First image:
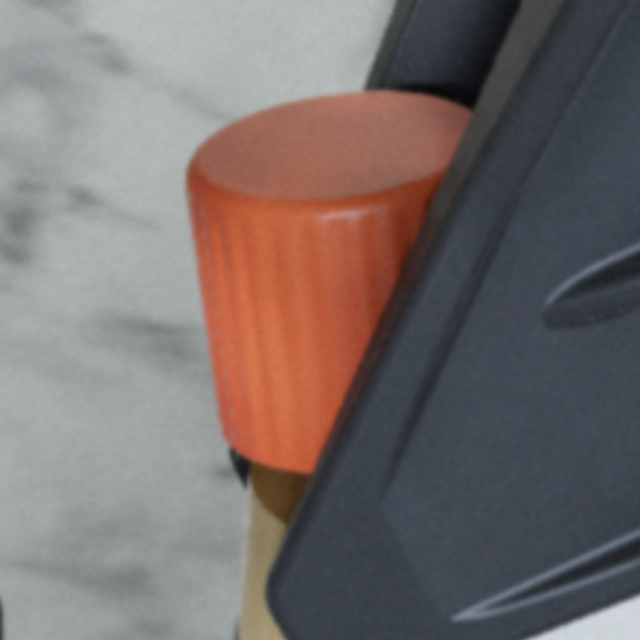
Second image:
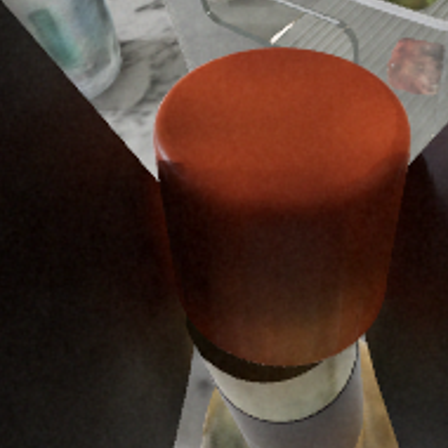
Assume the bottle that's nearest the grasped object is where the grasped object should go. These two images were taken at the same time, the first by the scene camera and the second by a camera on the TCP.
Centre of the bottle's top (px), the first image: (382, 477)
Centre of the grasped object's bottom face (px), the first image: (375, 407)
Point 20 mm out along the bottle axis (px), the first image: (399, 252)
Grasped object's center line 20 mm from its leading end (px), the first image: (340, 167)
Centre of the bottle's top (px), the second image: (265, 288)
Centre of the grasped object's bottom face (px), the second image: (278, 262)
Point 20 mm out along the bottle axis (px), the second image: (235, 194)
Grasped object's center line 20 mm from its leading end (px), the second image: (280, 124)
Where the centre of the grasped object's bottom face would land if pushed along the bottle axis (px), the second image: (283, 282)
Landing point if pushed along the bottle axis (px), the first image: (371, 462)
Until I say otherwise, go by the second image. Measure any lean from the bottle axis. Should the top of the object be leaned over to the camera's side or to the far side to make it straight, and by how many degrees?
To the camera's side, 8 degrees.
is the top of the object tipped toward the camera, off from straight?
no
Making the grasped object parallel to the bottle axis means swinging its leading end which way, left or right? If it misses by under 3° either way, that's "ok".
Right
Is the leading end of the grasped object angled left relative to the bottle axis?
Yes
